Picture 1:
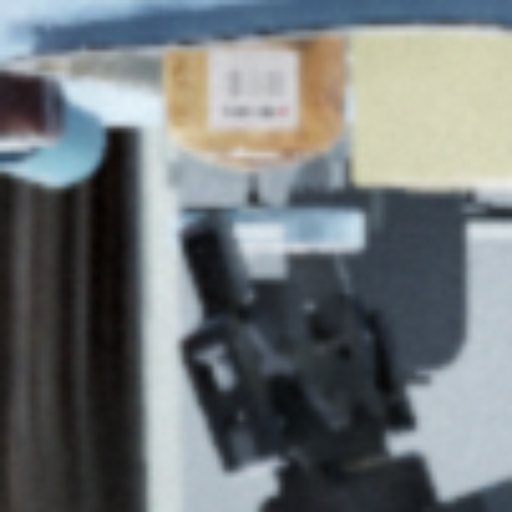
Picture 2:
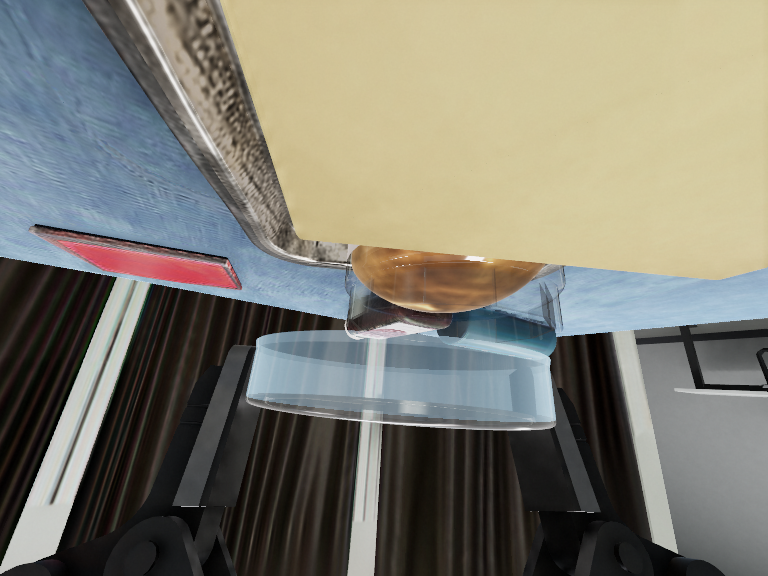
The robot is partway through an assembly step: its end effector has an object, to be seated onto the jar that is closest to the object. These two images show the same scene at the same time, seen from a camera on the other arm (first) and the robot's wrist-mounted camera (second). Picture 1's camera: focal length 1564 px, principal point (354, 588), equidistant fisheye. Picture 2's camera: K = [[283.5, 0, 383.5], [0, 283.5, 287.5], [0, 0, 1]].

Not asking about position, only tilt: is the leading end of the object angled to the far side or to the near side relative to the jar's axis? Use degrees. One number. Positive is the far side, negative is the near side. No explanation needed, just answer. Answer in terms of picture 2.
1
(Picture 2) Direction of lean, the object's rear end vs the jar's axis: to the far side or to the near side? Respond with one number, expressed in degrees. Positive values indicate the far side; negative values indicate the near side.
-1
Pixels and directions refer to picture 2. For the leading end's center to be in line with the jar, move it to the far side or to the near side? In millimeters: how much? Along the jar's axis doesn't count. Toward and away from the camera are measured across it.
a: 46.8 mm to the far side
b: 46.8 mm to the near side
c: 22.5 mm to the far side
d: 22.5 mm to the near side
c
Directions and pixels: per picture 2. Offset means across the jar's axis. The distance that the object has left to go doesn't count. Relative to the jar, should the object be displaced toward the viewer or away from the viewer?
Away from the viewer
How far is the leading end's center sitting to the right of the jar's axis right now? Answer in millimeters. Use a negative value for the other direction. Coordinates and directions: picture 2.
-16.4
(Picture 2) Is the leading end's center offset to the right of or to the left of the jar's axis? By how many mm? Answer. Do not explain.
16.4 mm left
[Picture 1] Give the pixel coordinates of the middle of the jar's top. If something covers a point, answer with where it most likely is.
(254, 187)
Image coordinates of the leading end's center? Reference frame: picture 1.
(265, 216)
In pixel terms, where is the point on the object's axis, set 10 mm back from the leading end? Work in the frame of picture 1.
(266, 239)
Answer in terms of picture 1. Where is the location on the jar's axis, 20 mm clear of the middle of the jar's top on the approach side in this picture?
(254, 232)
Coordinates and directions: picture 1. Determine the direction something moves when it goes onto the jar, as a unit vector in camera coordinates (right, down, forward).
[-0.01, -0.98, -0.20]
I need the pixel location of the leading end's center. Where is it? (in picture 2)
(398, 357)
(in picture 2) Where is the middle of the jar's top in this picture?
(445, 329)
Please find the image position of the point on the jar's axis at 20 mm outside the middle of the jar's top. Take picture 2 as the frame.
(445, 382)
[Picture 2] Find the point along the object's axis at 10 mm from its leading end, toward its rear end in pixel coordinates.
(396, 391)
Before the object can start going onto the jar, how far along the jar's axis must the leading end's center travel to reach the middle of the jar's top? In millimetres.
13.7 mm
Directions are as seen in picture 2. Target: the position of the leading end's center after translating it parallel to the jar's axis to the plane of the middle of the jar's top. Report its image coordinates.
(400, 315)
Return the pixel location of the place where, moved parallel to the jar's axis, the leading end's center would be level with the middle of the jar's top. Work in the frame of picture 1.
(265, 184)
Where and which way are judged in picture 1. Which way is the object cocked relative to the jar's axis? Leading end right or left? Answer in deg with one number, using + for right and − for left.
-1
